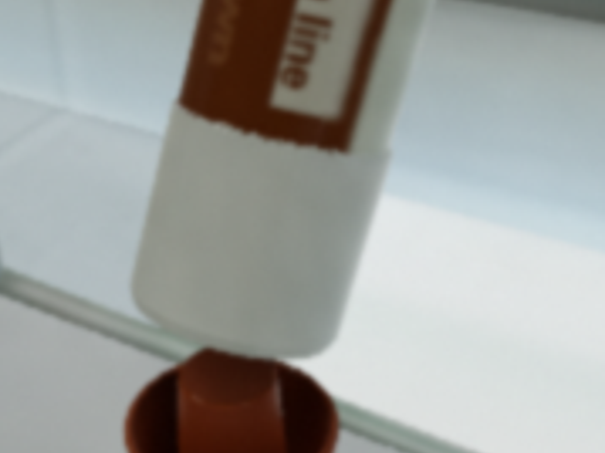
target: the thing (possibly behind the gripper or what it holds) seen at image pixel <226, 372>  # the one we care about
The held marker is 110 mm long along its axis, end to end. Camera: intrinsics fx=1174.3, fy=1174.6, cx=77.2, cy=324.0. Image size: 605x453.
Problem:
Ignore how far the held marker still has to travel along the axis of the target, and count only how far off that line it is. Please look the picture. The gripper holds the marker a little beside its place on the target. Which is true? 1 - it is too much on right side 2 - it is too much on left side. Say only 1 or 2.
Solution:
1
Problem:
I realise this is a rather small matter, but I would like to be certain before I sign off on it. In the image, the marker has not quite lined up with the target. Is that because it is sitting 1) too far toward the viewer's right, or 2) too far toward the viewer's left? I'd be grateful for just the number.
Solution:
1
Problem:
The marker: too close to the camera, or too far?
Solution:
Too far
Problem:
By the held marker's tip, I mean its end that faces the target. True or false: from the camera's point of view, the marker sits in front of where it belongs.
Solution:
False
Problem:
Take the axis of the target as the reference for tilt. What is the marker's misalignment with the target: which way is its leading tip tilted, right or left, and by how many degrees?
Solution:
Left, 17.4 degrees
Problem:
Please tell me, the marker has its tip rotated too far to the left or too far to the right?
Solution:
Too far to the left.
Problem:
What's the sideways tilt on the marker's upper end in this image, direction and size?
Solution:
Right, 17.4°
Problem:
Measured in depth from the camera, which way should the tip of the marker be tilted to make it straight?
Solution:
Away from the camera
